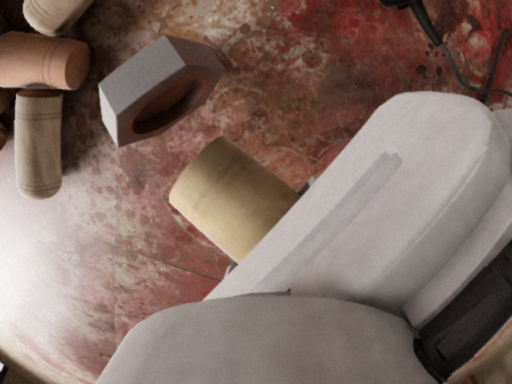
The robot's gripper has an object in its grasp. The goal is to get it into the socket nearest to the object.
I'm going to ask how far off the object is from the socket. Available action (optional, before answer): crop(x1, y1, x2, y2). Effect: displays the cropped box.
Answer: crop(0, 30, 300, 330)
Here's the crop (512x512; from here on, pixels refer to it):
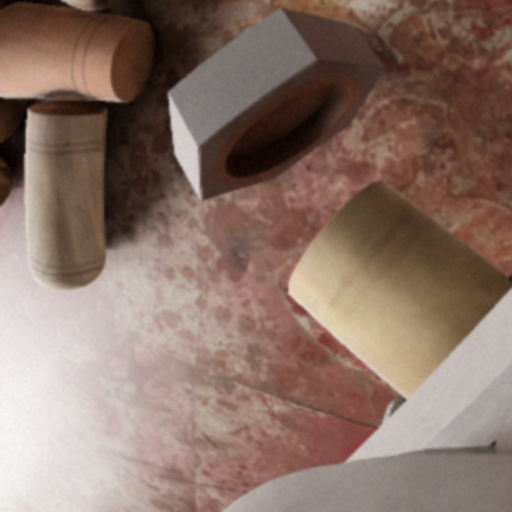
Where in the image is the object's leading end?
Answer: (335, 237)
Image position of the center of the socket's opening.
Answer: (289, 133)
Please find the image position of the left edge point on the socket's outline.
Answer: (228, 175)
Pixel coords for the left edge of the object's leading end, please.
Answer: (289, 293)
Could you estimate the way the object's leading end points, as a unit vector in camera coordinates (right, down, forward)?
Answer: [-0.77, -0.64, -0.05]
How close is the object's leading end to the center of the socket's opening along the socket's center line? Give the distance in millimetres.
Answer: 45.7 mm
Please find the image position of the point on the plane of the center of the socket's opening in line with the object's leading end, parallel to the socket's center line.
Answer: (274, 143)
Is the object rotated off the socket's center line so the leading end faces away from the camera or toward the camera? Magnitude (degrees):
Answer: away, 5.3°
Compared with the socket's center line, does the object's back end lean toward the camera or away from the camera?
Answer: toward
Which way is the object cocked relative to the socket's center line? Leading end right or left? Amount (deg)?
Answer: left, 15.5°
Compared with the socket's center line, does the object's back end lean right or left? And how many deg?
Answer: right, 15.5°
